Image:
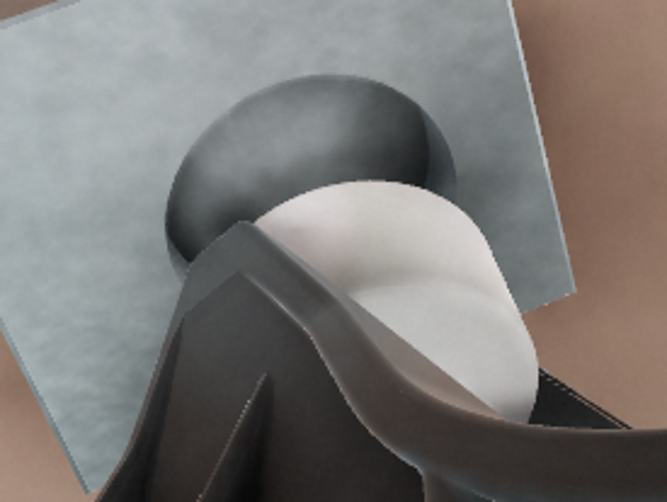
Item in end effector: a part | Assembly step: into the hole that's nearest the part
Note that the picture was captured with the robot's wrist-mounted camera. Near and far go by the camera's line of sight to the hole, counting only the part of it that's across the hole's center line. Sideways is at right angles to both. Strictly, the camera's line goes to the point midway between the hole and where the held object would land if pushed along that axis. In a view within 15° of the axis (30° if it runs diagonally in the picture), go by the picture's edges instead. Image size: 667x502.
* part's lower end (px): [352, 301]
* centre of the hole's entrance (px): [315, 214]
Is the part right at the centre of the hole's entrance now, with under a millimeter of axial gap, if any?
no
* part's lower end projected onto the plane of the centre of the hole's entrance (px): [335, 268]
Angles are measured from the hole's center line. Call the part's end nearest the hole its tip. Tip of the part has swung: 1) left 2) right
2
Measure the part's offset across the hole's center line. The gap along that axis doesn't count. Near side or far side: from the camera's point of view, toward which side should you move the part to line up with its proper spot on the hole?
Near side
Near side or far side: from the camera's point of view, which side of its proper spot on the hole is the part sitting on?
Far side
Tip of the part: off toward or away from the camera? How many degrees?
Toward, 4°
